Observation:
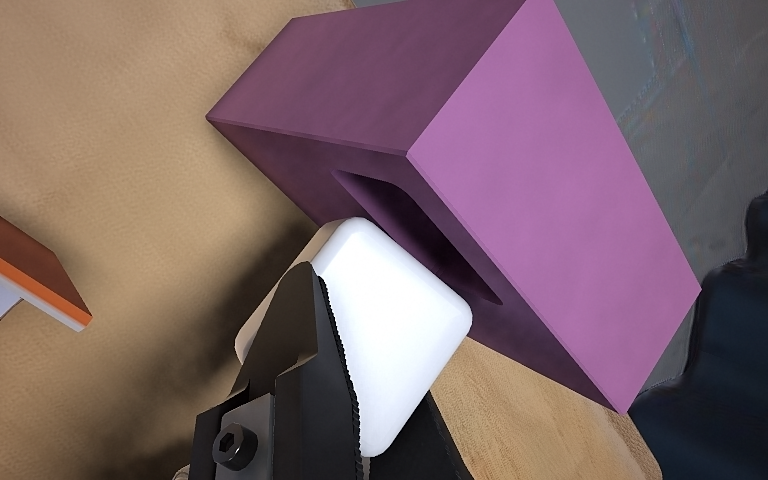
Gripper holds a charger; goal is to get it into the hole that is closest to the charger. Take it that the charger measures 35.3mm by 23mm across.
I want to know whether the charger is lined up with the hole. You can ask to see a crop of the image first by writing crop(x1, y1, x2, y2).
crop(230, 110, 570, 450)
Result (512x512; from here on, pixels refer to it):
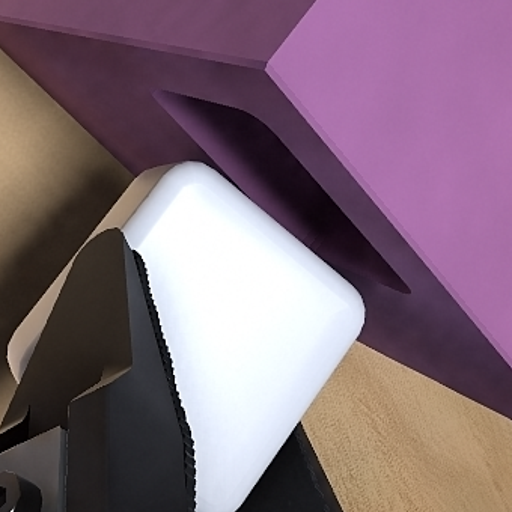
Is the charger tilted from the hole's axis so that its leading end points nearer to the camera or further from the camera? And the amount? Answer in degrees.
0 degrees
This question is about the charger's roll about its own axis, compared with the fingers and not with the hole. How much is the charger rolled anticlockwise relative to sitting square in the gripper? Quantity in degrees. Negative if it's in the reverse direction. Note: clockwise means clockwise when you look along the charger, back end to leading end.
25
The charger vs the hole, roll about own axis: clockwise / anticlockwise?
anticlockwise
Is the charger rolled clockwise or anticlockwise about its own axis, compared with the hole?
anticlockwise
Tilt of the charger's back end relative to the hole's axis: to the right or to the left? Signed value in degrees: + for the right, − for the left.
0
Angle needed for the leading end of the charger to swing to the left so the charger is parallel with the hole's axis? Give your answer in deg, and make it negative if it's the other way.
0
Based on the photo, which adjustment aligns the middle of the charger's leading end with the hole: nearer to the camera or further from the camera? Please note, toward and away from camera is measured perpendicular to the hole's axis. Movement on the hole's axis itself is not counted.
nearer
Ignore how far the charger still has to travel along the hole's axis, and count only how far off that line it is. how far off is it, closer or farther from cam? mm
farther, 14 mm
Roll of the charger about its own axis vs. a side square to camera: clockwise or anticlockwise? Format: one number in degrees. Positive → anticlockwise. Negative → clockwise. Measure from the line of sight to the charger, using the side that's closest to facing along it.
-16
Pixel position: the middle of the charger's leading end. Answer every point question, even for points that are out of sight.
(263, 225)
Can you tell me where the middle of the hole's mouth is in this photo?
(281, 192)
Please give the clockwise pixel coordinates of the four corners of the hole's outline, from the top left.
(140, 84), (257, 113), (420, 300), (297, 248)
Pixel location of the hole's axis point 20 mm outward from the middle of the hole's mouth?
(187, 317)
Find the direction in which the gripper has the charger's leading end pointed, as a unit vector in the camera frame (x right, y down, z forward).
[0.59, -0.78, 0.21]
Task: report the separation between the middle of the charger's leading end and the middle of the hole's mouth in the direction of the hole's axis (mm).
2 mm
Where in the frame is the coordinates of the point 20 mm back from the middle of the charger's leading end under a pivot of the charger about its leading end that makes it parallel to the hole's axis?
(179, 338)
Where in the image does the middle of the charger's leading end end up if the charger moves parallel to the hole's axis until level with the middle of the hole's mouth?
(271, 215)
